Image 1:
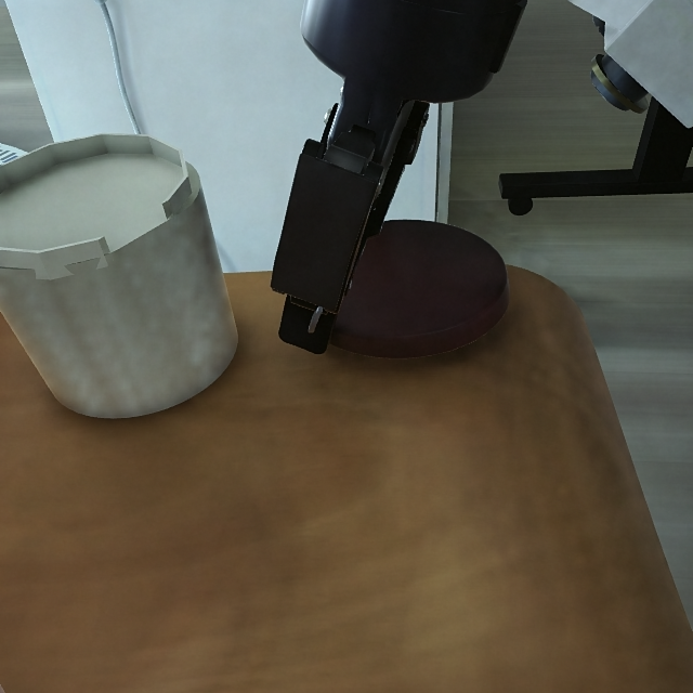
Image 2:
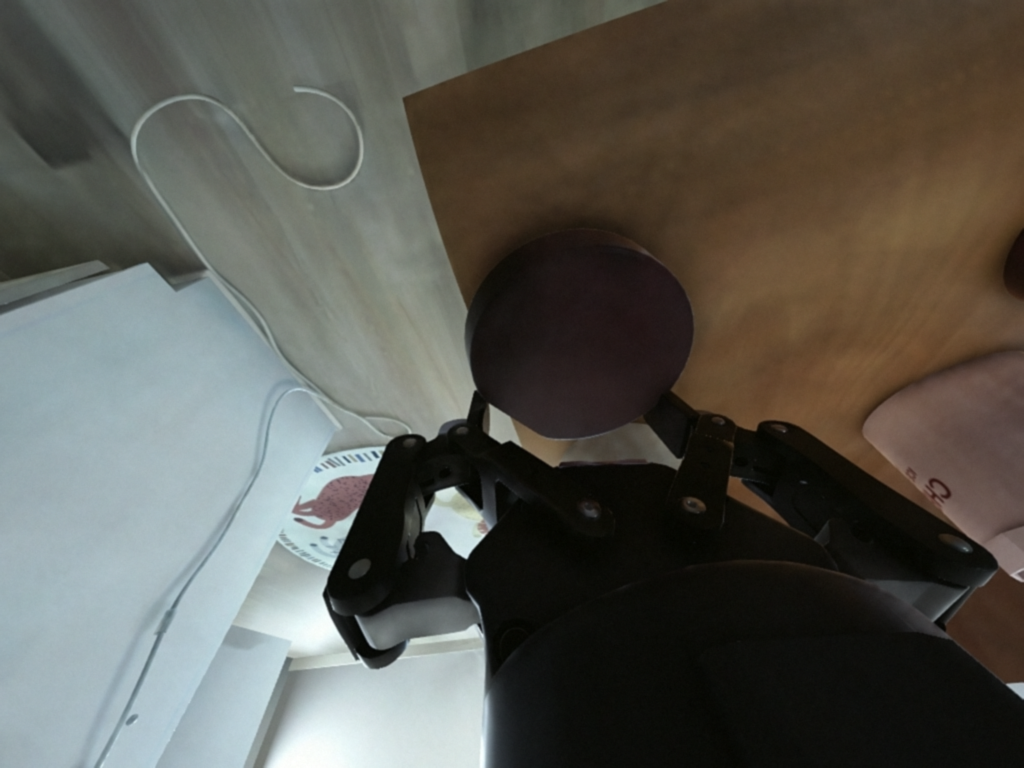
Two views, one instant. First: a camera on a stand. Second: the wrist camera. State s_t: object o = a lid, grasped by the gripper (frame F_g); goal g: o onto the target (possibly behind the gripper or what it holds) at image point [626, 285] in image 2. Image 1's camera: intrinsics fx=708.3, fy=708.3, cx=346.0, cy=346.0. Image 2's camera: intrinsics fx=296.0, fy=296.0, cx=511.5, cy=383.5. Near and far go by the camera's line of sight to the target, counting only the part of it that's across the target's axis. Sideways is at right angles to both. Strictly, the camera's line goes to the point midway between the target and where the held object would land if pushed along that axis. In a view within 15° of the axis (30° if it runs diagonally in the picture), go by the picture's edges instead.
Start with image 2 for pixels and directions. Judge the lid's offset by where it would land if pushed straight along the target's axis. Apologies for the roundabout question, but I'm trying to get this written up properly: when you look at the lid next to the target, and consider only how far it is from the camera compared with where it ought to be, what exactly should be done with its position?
Move it closer to the camera
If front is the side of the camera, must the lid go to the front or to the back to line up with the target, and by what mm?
To the front, 6.1 mm.
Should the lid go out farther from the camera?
No
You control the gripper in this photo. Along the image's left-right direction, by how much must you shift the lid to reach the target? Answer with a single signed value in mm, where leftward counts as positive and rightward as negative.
-34.8 mm
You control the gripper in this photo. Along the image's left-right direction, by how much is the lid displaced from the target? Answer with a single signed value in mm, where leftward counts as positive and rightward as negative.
+34.8 mm
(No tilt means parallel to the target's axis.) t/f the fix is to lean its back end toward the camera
true
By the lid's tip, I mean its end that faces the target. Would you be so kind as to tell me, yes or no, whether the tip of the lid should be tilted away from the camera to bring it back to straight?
Yes
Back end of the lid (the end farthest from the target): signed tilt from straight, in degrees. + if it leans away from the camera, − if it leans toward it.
1.6°
